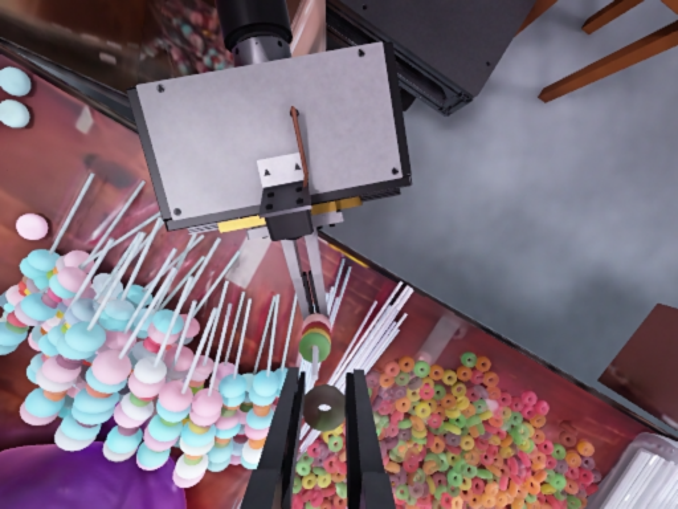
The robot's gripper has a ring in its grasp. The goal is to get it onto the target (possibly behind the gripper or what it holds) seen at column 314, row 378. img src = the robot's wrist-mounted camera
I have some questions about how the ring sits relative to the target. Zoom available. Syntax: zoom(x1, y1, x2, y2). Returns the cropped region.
zoom(250, 320, 390, 460)
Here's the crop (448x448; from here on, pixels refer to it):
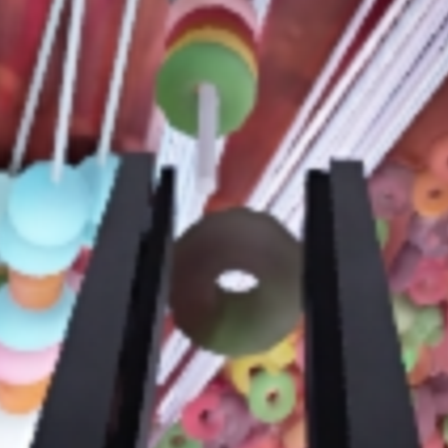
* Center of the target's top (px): x=206, y=187
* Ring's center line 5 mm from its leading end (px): x=237, y=287
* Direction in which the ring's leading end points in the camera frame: [-0.01, -0.18, 0.98]
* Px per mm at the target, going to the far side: 6.3
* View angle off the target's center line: 30°
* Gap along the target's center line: 22.6 mm
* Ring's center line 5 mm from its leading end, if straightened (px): x=239, y=286
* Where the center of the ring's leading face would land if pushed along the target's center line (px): x=234, y=169
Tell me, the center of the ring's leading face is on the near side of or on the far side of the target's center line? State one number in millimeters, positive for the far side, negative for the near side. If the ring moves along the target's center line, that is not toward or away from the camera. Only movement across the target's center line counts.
-2.6
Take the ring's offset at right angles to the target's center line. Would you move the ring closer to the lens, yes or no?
No
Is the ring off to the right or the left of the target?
It's off to the right.
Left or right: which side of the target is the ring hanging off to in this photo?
right
